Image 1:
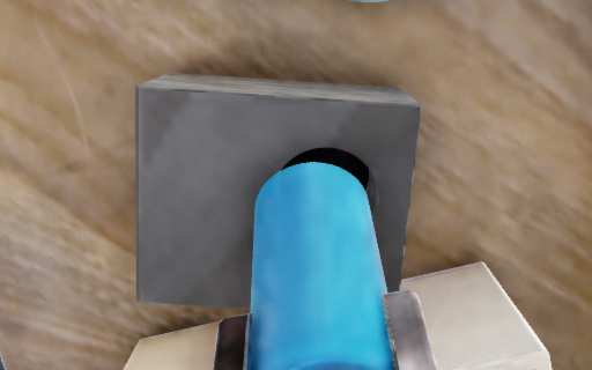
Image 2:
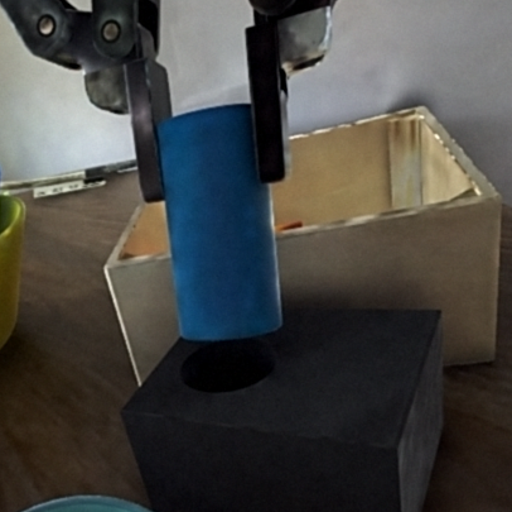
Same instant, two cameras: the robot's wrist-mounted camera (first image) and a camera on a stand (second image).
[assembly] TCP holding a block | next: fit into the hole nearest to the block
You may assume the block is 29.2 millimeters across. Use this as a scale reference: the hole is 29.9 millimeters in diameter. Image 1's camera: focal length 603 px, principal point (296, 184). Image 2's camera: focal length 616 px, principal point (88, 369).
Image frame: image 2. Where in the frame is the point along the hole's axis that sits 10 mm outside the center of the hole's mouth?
(221, 336)
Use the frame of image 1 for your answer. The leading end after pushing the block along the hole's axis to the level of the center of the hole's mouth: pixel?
(311, 194)
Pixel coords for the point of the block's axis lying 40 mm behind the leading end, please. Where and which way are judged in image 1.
(321, 328)
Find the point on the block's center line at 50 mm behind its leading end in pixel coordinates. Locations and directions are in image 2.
(212, 153)
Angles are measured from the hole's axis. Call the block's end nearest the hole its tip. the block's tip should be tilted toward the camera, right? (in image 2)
no
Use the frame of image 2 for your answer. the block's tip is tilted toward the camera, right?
yes
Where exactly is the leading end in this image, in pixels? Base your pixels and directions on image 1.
(311, 208)
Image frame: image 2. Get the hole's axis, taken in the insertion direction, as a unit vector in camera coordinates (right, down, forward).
[0.29, 0.82, 0.49]
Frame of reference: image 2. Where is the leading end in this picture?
(230, 330)
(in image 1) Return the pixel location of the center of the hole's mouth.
(325, 199)
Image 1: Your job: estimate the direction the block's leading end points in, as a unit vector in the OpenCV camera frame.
[-0.03, -0.58, 0.81]
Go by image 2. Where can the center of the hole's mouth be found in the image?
(227, 363)
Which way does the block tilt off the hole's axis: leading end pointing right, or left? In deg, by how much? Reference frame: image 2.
left, 6 degrees
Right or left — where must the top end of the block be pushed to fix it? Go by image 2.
It must be pushed to the left.
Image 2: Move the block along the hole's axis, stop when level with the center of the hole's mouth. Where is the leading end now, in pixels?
(238, 367)
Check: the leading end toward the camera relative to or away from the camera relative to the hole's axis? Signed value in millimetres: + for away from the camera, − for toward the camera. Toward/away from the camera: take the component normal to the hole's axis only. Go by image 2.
-3.0
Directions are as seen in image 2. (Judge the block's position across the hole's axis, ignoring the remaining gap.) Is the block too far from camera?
No
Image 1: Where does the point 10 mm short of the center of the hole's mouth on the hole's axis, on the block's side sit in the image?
(326, 210)
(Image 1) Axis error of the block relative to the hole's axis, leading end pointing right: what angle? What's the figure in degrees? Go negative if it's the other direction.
-1
